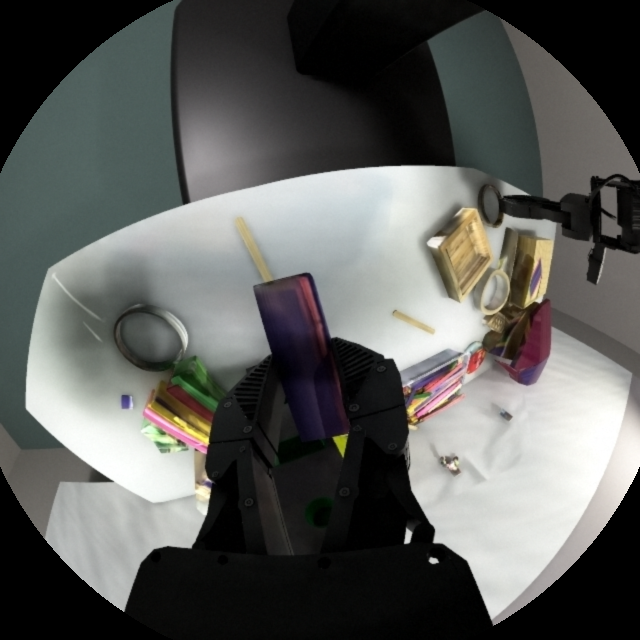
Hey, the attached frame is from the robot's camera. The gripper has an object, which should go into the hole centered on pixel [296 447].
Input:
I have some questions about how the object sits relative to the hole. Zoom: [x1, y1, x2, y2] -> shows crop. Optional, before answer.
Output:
[110, 230, 440, 560]
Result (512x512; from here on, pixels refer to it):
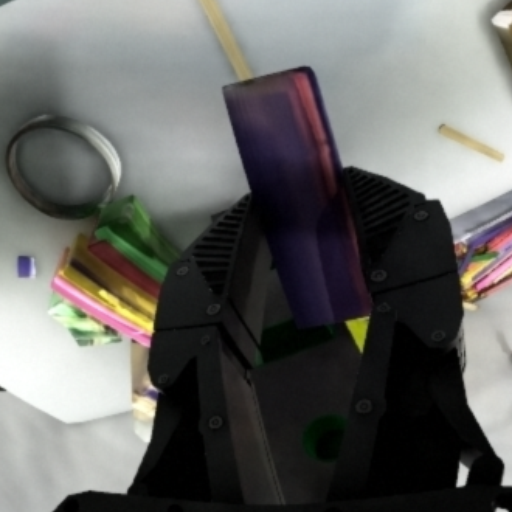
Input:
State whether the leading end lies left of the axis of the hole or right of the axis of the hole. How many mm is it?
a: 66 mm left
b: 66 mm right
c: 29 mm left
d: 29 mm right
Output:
d
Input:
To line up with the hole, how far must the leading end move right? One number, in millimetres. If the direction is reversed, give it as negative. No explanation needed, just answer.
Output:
-29
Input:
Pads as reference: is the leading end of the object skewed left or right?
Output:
left
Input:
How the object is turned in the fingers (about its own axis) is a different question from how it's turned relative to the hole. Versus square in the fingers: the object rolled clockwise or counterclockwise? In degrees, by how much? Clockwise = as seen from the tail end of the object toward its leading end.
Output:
0°
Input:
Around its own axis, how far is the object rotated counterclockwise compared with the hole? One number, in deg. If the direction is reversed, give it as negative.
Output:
-16
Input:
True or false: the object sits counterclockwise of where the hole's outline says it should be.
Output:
False.
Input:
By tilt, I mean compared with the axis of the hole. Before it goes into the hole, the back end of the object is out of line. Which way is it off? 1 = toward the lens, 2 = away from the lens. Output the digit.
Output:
2
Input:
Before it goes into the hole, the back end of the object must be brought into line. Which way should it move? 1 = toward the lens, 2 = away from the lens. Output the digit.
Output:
1
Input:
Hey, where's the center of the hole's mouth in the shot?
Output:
(289, 336)
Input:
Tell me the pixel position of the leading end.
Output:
(339, 312)
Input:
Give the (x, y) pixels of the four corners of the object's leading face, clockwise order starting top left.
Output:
(300, 307), (376, 292), (381, 315), (298, 331)
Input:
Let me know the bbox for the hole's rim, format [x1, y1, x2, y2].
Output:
[248, 308, 334, 365]
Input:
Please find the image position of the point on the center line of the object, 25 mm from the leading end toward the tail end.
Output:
(327, 274)
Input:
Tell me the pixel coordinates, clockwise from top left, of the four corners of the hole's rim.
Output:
(248, 335), (321, 308), (334, 336), (256, 365)
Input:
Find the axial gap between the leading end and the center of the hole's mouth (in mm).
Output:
9
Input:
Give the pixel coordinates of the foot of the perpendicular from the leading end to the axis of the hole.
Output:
(284, 327)
